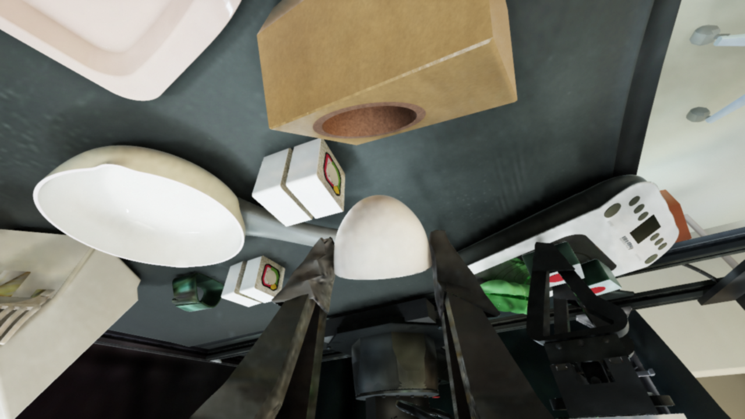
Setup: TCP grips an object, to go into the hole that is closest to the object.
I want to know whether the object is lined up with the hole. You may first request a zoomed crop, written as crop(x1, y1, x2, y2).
crop(290, 60, 530, 300)
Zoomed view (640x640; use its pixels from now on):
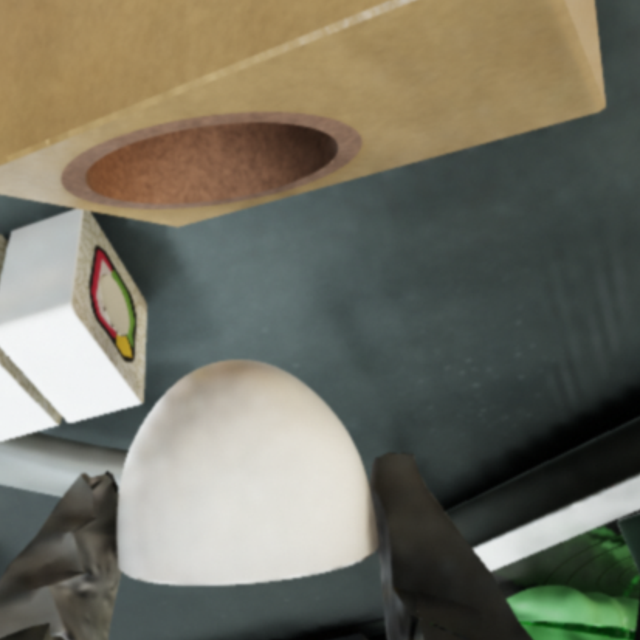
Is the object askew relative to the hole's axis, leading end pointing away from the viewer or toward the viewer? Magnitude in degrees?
away, 3°
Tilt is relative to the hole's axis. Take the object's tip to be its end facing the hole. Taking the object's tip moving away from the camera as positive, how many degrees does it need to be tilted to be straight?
-3°
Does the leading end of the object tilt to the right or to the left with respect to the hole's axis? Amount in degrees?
right, 2°
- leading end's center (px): (230, 360)
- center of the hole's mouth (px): (211, 169)
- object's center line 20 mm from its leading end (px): (242, 490)
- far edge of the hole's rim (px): (215, 200)
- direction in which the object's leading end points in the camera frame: [-0.09, -1.00, 0.03]
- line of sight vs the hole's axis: 74°
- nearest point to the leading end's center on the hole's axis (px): (235, 359)
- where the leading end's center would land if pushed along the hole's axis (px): (207, 169)
